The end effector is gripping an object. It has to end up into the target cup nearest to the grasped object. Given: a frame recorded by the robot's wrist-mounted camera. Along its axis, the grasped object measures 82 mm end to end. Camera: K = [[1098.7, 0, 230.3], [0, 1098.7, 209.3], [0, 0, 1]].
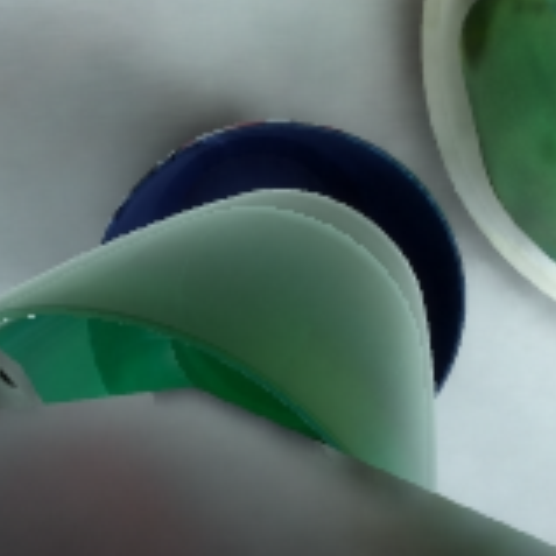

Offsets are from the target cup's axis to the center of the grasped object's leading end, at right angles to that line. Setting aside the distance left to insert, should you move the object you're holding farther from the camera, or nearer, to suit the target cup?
Farther

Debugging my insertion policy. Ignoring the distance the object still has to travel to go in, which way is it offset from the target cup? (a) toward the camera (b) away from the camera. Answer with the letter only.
a

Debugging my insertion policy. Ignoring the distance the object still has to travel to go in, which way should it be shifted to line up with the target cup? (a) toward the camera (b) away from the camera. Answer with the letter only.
b

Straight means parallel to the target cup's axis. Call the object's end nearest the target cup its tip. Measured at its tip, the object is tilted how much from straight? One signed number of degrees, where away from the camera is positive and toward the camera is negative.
-5°

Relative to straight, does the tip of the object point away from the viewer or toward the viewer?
toward

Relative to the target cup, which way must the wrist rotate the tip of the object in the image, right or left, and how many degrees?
Left, 22 degrees

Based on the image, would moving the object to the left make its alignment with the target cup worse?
No

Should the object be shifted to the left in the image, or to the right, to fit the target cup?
It should be shifted to the left.

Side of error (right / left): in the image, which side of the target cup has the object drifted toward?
Right
